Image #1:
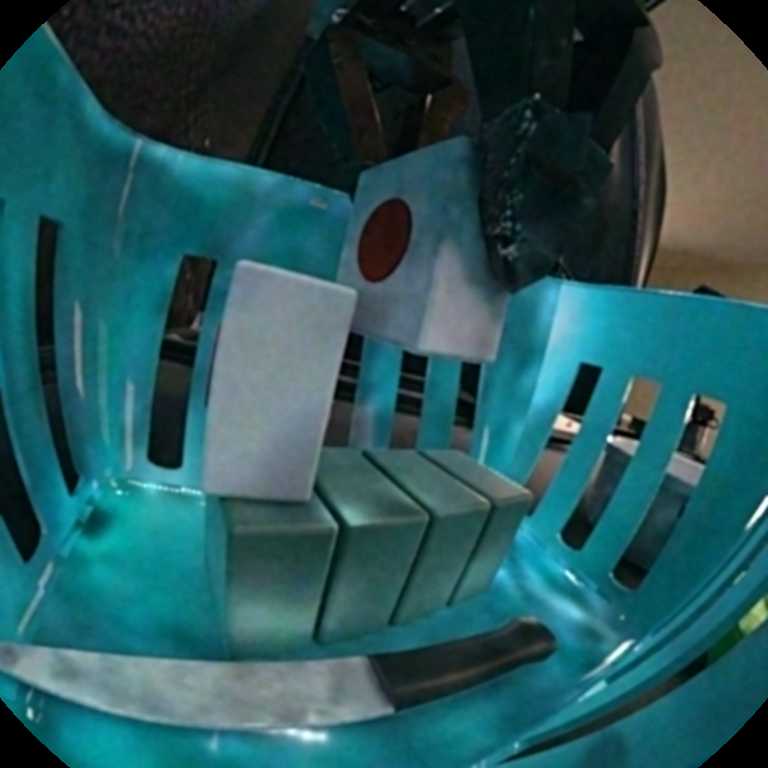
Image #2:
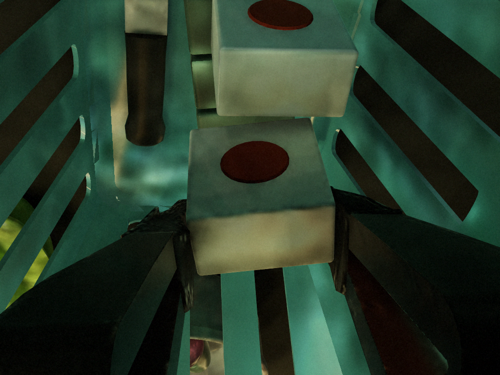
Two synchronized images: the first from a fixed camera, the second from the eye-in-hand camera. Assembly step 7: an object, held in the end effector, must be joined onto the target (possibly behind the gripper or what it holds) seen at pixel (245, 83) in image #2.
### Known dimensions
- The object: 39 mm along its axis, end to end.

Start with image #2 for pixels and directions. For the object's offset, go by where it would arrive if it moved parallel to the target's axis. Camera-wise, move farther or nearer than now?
Nearer
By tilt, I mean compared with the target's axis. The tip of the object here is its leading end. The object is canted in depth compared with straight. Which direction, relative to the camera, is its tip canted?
Away from the camera
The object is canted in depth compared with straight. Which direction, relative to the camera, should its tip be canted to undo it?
Toward the camera
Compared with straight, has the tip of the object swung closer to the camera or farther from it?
farther
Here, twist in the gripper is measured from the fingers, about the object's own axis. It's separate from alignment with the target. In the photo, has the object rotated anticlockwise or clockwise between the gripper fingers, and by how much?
It has rotated 2° anticlockwise between the fingers.
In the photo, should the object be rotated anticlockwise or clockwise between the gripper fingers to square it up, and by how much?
It should be rotated 2° clockwise between the fingers.
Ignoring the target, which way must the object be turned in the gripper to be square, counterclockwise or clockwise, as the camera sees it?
It must be turned clockwise in the gripper.
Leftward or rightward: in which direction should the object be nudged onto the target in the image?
Rightward
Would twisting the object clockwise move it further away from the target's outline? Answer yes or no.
No
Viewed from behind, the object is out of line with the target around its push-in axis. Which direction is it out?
Counterclockwise
